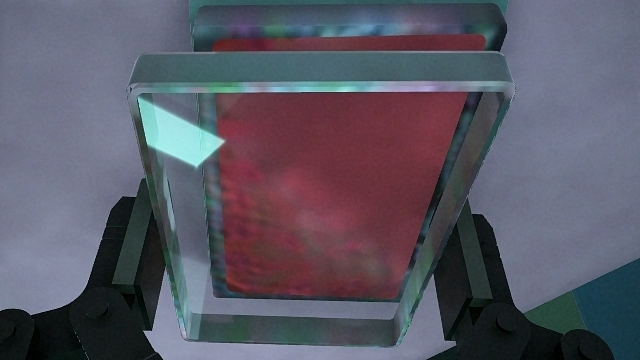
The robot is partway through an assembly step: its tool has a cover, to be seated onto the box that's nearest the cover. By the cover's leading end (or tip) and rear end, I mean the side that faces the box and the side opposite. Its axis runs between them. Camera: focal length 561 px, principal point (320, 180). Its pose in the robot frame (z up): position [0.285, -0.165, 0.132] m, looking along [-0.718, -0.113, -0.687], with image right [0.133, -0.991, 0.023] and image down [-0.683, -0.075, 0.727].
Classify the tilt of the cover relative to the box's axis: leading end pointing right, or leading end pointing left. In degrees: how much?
right, 1°
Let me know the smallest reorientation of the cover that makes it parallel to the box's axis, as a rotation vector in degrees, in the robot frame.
[1, 4, 0]
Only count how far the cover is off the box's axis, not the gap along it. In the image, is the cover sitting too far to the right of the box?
No
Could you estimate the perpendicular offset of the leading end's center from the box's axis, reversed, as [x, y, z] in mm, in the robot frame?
[-0.3, -7.2, 0.0]
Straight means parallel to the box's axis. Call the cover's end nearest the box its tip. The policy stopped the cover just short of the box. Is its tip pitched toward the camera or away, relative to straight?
Its tip is pitched toward the camera.
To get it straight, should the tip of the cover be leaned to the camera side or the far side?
Lean it 4° to the far side.
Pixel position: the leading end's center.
(302, 221)
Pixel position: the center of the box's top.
(325, 196)
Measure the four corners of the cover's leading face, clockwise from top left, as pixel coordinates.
(122, 28), (509, 53), (397, 322), (186, 315)
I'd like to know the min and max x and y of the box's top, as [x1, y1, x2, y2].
[182, 9, 510, 304]
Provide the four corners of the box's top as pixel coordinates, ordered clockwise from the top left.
(182, 9), (510, 29), (407, 304), (212, 299)
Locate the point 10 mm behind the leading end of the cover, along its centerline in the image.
(302, 249)
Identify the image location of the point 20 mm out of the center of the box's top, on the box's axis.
(328, 248)
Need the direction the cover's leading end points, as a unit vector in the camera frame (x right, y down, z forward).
[-0.01, -0.77, 0.64]
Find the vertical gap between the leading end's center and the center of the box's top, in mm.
11 mm
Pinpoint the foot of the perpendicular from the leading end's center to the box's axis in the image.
(327, 223)
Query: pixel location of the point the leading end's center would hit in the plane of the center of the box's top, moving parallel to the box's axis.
(302, 193)
